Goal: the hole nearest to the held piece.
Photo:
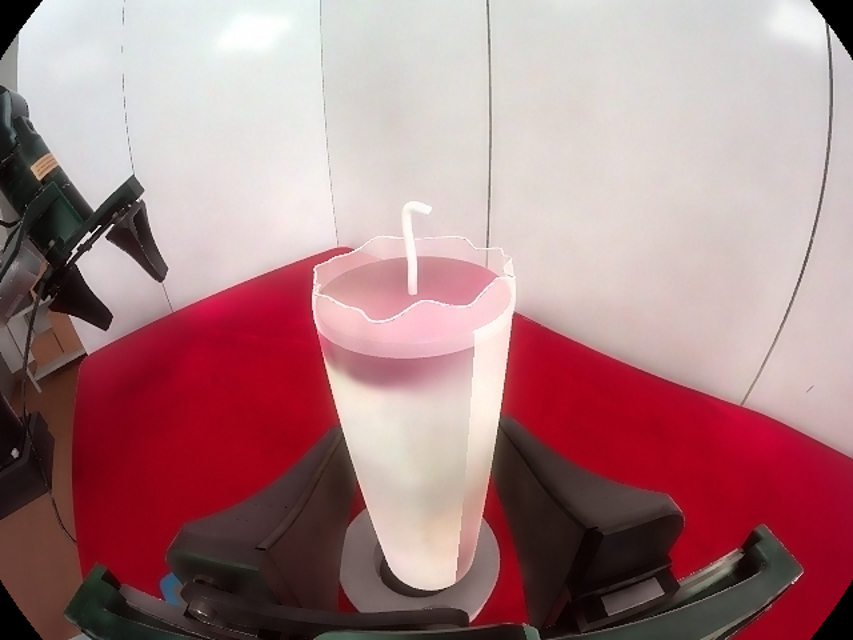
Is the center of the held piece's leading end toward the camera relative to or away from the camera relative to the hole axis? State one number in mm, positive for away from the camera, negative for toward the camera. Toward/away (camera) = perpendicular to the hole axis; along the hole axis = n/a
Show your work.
Leading end at [429, 551], hole at [417, 556]
Gap along the axis ≈ 0.8 mm
Pushed straight in, it lands at [429, 551]
Its miss has a component of 3.9 px away from the camera
Scale that way ≈ 1.58 px/mm
Offset = 3.9 / 1.58 = 2.5 mm
Final answer: 2.5

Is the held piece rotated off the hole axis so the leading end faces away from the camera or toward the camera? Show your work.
If it were straight, the held piece would be seen about 20° from end-on
It's seen about 22° from end-on
Its top leans 22 - 20 = 2° away from the camera, so its leading end points toward the camera
Final answer: Toward
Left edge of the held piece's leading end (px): [385, 554]
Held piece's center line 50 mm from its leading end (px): [427, 511]
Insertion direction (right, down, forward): [0.03, 0.85, 0.52]
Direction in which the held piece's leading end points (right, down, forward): [0.03, 0.87, 0.50]
